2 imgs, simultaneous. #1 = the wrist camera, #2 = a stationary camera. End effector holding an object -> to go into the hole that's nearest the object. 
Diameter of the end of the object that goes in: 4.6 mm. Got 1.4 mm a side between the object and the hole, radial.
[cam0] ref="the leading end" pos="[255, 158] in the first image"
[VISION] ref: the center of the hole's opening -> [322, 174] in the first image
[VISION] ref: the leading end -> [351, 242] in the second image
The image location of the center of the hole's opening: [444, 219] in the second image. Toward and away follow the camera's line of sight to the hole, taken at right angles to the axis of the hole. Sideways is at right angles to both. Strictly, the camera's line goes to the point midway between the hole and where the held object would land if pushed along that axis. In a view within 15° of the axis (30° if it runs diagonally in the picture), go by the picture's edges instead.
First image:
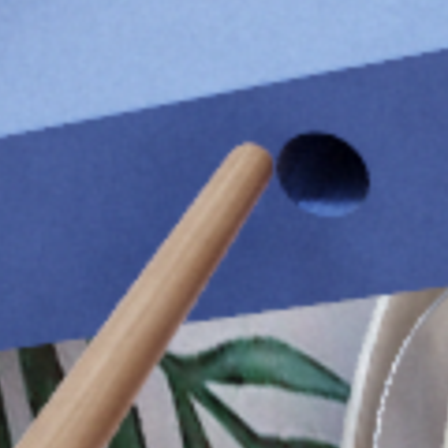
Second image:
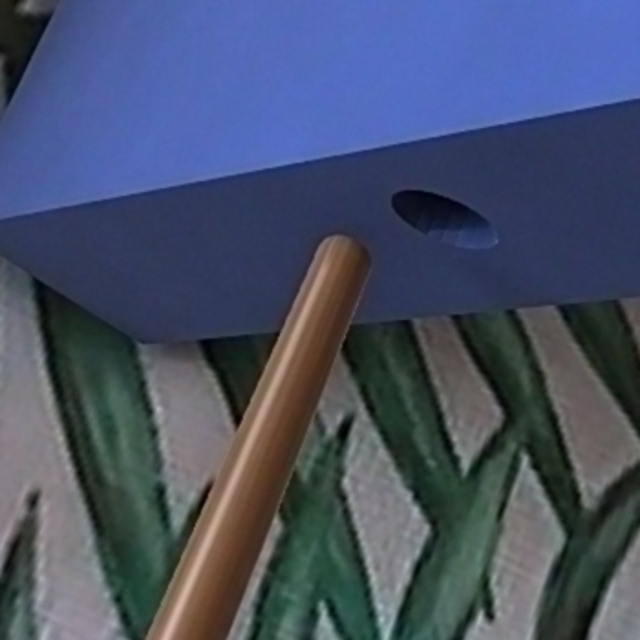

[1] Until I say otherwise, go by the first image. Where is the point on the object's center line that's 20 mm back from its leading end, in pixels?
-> [157, 305]
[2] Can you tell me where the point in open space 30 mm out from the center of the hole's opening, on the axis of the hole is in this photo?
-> [184, 392]
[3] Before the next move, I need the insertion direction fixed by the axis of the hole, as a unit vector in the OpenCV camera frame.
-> [0.40, -0.54, 0.74]
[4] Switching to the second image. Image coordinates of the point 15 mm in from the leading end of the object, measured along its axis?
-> [264, 452]
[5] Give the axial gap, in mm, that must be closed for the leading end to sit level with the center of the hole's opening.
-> 4 mm
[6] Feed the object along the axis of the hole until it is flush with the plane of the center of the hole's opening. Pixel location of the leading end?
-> [373, 191]
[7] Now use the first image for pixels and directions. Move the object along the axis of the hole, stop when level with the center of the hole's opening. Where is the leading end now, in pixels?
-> [272, 134]
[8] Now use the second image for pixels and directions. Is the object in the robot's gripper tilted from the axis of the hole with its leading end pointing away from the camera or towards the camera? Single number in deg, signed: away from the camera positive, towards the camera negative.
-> -2
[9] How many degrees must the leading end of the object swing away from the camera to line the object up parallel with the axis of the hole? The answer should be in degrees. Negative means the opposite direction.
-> +2
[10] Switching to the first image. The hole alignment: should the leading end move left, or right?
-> Right
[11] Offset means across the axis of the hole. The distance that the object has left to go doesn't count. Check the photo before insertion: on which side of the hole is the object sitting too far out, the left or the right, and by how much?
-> The left, 5 mm
